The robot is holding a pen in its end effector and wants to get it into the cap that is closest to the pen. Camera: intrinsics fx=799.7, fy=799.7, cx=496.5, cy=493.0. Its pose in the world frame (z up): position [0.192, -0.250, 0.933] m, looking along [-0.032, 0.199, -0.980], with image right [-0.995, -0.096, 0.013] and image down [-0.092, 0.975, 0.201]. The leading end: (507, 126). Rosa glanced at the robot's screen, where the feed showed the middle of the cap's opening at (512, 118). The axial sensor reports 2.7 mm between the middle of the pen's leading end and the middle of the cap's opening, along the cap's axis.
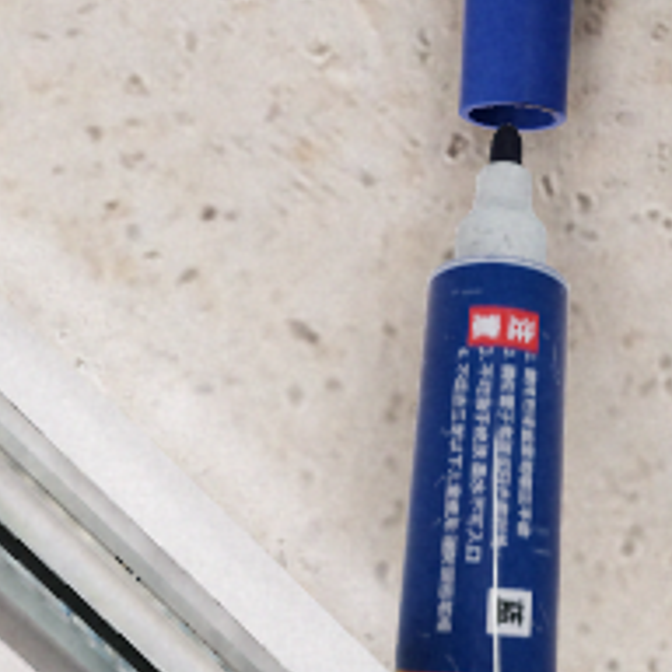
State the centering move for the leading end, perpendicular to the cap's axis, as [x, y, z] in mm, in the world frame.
[-0.6, 0.0, -6.4]
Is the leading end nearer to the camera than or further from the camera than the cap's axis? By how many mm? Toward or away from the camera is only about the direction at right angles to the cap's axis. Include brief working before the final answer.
Leading end at (507, 126), cap at (512, 118)
Gap along the axis ≈ 2.7 mm
Pushed straight in, it lands at (509, 105)
Its miss has a component of 12.8 px nearer to the camera
Scale that way ≈ 1.99 px/mm
Offset = 12.8 / 1.99 = 6.4 mm
Answer: Nearer, 6.4 mm
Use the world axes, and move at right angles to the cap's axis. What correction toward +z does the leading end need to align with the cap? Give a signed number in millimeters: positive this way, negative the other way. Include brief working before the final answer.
Move to the right ≈ 0.5 mm, along [-1.00, -0.04, 0.02]
Move further from the camera ≈ 6.4 mm, along [-0.02, 0.01, -1.00]
z: 0.5 × 0.02 + 6.4 × -1.0 = -6.4 mm
Answer: -6.4
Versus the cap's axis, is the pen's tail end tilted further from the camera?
No
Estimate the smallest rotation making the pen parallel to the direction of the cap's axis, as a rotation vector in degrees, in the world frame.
[-23, -1, 1]
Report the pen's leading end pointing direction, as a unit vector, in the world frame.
[0.03, -0.92, -0.40]
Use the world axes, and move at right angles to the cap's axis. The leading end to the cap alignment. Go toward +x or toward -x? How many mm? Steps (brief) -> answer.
Move to the right ≈ 0.5 mm, along [-1.00, -0.04, 0.02]
Move further from the camera ≈ 6.4 mm, along [-0.02, 0.01, -1.00]
x: 0.5 × -1.0 + 6.4 × -0.02 = -0.6 mm
Answer: -x, 0.6 mm
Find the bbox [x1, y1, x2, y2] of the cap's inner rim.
[468, 105, 555, 129]
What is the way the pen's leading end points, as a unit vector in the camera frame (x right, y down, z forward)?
[0.05, -0.98, 0.20]
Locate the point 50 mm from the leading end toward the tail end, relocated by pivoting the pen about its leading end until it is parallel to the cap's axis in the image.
(488, 488)
